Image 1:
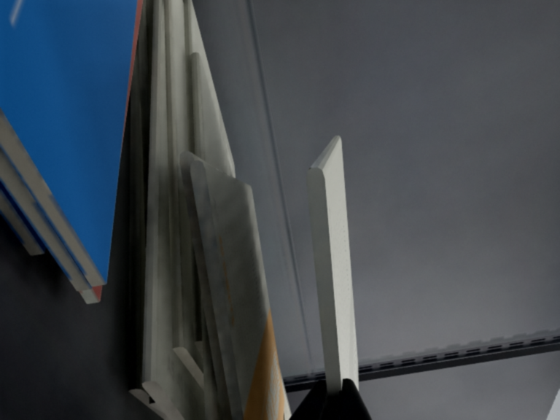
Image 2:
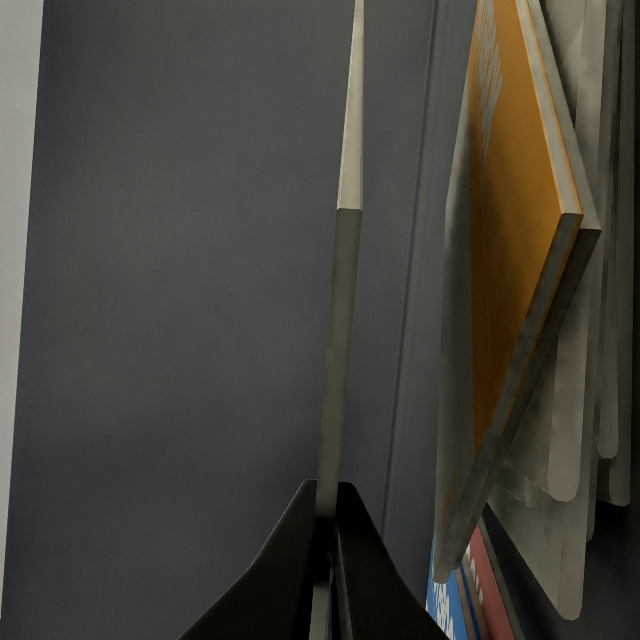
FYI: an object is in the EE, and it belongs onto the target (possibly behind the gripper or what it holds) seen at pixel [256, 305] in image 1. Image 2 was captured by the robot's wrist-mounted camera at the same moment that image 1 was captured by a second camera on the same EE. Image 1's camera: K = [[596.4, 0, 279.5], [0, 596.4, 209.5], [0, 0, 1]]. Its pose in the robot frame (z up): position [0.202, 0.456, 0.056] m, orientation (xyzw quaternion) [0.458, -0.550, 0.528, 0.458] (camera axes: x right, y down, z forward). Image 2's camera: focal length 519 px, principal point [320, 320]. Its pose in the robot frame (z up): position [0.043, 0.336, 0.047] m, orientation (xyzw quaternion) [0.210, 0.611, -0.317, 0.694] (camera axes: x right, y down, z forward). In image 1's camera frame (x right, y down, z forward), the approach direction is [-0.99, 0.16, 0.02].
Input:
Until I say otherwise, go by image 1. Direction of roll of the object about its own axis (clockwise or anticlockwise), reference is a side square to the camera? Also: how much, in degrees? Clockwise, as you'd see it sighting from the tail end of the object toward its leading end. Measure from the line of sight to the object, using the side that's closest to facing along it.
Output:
19 degrees anticlockwise

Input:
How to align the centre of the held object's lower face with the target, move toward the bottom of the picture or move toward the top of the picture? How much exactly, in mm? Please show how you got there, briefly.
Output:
Leading end at [339, 308], target at [256, 305]
Gap along the axis ≈ 36.7 mm
Pushed straight on, it lands at [254, 322]
Its miss has a component of 16.8 px toward the bottom of the picture
Scale that way ≈ 2.28 px/mm
Offset = 16.8 / 2.28 = 7.4 mm
Final answer: 7.4 mm up

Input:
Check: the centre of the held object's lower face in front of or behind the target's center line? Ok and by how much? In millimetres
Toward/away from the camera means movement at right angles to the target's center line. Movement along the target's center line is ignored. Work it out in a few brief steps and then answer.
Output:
Image 1: leading end at [339, 308], target at [256, 305]
Image 2: leading end at [346, 261], target at [460, 230]
Let g be the gap along the axis, d the offset away from image 1's camera, and s the offset downward in image 1
s ≈ 7.4 mm
In image 1 it looks 34.4 mm out along the axis: 1.0 g + 0.09 d = 34.4
In image 2 it looks 12.2 mm across the axis (down is positive): -0.72 d - 0.69 s = 12.2
Solving: g = 36.6 mm, d = -24.0 mm
Final answer: 24.0 mm in front

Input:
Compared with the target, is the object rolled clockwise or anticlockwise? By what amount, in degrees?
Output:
8 degrees anticlockwise

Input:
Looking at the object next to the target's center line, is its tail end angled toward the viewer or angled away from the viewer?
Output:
Toward

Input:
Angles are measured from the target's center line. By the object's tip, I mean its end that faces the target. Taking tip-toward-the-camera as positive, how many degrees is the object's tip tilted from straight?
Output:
-6 degrees

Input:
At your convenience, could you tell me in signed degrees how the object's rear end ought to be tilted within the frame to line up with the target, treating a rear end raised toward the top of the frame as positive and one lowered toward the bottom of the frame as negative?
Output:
+5°

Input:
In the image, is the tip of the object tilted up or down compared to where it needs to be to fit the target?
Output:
up
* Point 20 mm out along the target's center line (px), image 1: [299, 298]
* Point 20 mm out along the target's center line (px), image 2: [402, 226]
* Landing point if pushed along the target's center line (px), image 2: [461, 270]

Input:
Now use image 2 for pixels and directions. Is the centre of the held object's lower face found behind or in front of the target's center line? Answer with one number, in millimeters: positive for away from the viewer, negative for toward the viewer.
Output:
-21.6

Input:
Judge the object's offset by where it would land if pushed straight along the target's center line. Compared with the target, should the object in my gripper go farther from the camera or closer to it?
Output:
It should go farther from the camera.
